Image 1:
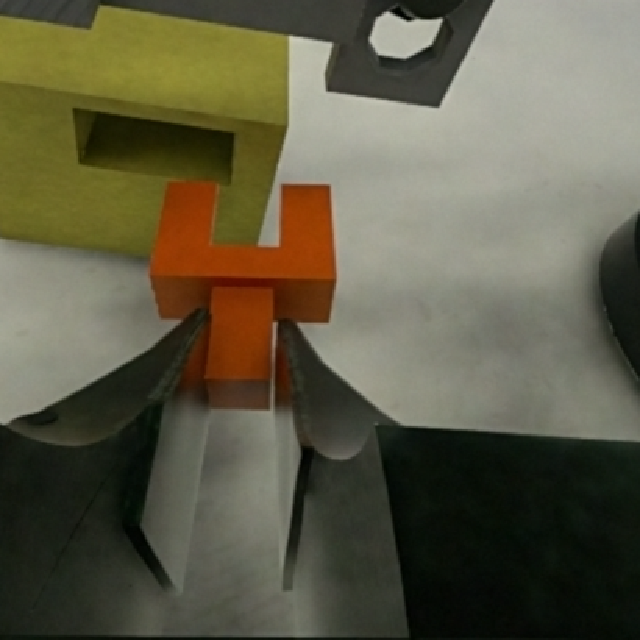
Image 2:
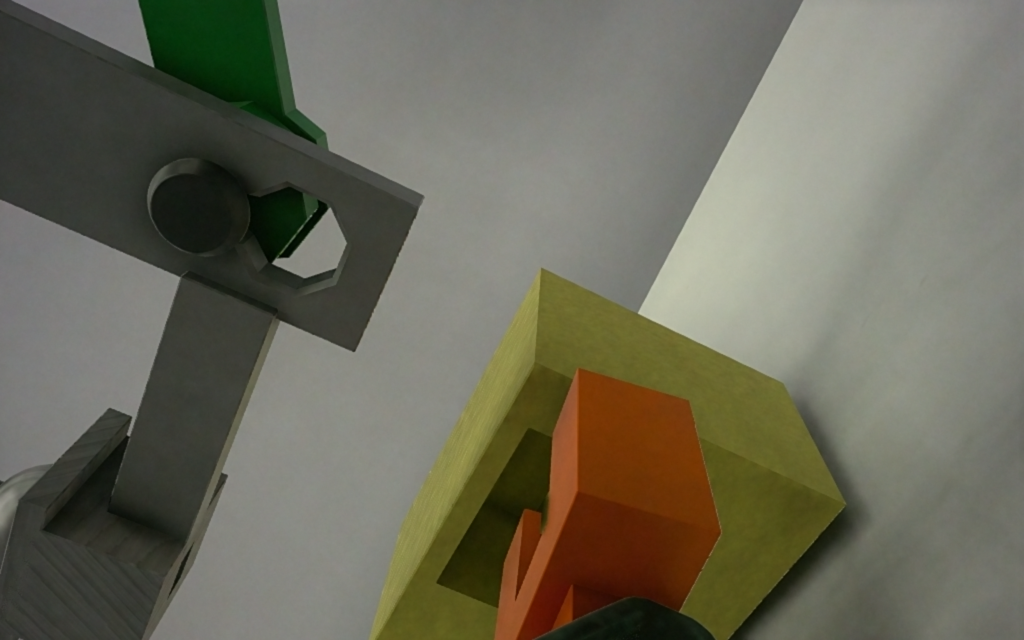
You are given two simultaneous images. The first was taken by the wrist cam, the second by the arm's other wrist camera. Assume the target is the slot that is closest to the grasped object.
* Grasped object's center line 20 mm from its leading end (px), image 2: (592, 560)
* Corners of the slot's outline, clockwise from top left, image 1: (72, 107), (239, 132), (229, 186), (78, 165)
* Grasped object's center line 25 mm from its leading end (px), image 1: (245, 271)
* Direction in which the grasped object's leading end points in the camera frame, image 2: [0.08, -0.42, 0.90]

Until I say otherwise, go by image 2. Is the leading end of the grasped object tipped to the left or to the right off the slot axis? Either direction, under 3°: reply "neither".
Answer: neither

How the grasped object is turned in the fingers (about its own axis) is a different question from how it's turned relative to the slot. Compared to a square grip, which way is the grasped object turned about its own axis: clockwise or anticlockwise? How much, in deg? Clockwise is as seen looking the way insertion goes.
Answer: 0.6° anticlockwise
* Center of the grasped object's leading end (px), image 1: (249, 206)
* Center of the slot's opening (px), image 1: (156, 149)
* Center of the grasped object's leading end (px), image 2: (590, 486)
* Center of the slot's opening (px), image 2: (526, 529)
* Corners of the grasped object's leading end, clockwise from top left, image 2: (577, 366), (690, 399), (601, 590), (503, 562)
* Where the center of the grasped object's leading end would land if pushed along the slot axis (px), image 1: (252, 161)

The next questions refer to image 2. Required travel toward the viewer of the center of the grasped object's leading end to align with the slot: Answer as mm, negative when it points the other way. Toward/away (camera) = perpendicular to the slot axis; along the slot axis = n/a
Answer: -28.7

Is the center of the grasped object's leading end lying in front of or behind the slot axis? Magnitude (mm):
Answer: 28.7 mm in front

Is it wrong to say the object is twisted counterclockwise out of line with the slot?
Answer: No

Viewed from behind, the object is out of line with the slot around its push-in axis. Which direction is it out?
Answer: Counterclockwise
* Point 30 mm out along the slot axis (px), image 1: (140, 218)

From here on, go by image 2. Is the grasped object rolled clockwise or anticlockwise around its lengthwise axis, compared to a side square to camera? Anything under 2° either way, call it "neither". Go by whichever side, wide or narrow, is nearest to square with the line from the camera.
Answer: Clockwise
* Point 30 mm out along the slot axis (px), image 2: (519, 632)

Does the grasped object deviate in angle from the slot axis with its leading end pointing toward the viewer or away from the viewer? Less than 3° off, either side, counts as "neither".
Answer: neither
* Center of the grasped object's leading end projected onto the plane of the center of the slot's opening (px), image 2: (587, 427)
